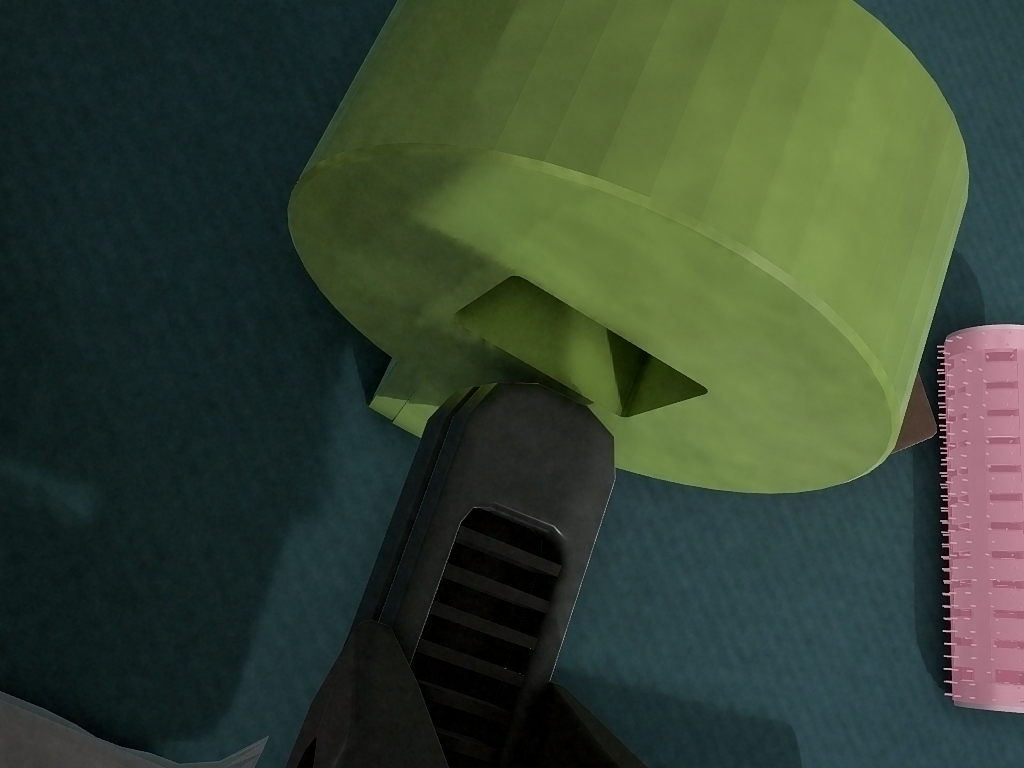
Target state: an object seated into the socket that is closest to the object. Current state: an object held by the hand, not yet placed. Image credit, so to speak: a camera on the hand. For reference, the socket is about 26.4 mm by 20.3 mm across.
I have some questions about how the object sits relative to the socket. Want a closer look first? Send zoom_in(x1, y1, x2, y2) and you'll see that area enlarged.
zoom_in(190, 138, 820, 768)
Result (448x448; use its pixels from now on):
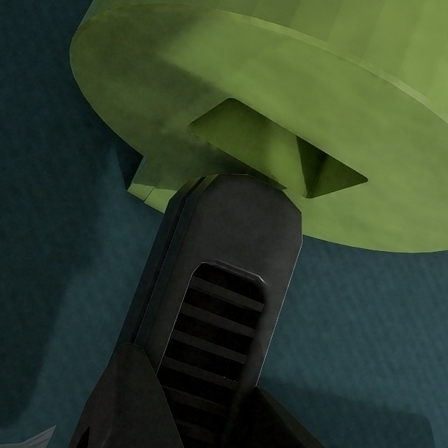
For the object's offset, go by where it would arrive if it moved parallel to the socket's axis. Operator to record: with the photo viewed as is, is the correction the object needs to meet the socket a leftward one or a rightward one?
Rightward
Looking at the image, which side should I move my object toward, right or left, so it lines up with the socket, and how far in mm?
Right, 2 mm
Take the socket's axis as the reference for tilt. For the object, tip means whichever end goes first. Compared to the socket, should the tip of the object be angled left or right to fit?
Right.
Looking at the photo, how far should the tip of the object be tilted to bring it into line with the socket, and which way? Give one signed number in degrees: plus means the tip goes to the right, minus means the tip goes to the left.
3.7°
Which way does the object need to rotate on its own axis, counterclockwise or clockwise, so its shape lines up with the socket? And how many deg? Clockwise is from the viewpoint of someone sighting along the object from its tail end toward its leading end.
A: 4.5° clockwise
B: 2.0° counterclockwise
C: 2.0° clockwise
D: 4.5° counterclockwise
D
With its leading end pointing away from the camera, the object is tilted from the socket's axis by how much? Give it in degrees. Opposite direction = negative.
-6.6
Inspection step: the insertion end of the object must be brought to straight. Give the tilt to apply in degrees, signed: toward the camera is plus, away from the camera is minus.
-6.6°
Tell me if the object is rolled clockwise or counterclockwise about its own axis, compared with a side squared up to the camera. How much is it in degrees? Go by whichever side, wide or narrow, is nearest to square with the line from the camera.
Clockwise, 24.5°
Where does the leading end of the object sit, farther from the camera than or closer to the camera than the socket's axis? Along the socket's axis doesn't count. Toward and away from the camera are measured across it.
Farther
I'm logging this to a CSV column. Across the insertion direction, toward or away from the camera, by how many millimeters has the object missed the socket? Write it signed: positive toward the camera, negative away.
-12
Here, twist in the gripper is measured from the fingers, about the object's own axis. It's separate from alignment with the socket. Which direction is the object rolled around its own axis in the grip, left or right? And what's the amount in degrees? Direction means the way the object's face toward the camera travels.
Right, 4.9°
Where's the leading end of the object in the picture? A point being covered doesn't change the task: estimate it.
(247, 184)
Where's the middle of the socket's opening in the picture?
(273, 153)
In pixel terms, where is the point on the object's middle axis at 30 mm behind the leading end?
(190, 347)
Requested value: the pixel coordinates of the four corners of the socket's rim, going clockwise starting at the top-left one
(183, 127), (231, 95), (371, 180), (307, 199)
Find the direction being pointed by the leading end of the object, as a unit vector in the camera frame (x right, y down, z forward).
[0.33, -0.92, 0.23]
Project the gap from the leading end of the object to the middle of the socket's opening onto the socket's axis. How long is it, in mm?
2 mm
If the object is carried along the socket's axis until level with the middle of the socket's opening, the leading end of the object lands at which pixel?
(252, 173)
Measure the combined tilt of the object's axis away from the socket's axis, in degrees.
7.5°
